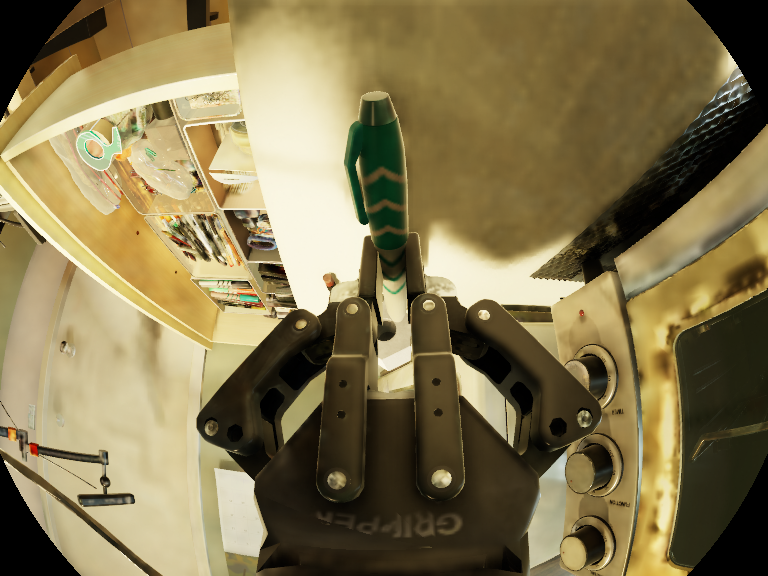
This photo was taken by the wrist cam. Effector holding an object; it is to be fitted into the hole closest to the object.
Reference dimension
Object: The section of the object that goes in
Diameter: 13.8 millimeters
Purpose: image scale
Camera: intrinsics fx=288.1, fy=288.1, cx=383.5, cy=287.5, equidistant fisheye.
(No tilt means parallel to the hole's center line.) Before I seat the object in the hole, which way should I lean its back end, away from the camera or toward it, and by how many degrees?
Toward the camera, by 6 degrees.

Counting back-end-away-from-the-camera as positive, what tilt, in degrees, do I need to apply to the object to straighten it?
-6 degrees

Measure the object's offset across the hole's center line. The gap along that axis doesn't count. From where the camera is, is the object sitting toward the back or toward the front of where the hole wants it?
back

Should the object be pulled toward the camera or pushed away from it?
pulled

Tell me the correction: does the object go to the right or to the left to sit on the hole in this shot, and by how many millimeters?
To the left, 11.1 millimeters

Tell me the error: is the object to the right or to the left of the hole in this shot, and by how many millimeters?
To the right, 11.1 millimeters

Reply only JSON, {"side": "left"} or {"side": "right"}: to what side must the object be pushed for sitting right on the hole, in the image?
{"side": "left"}

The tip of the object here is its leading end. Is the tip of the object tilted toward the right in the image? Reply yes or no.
no
